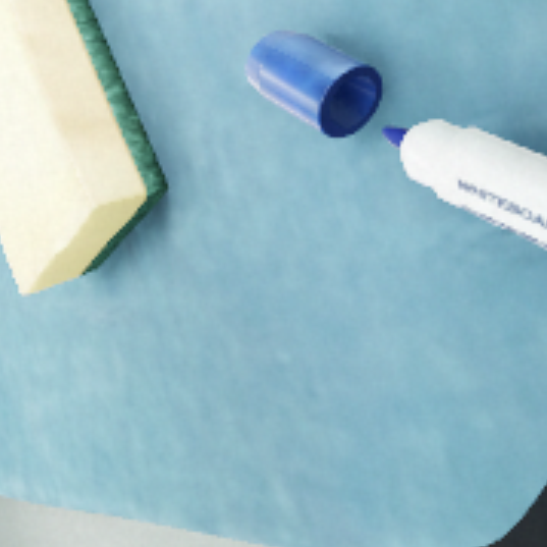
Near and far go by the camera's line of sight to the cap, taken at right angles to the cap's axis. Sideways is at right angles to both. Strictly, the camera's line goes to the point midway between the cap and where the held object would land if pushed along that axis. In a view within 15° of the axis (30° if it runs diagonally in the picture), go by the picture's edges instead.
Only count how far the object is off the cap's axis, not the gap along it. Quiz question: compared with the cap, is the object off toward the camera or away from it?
Toward it

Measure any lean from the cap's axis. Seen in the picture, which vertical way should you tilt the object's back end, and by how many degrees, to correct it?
Down, 4.7°

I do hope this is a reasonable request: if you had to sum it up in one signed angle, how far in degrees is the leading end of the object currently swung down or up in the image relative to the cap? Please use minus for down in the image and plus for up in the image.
-4.7°

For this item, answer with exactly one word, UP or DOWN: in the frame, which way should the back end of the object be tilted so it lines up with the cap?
DOWN
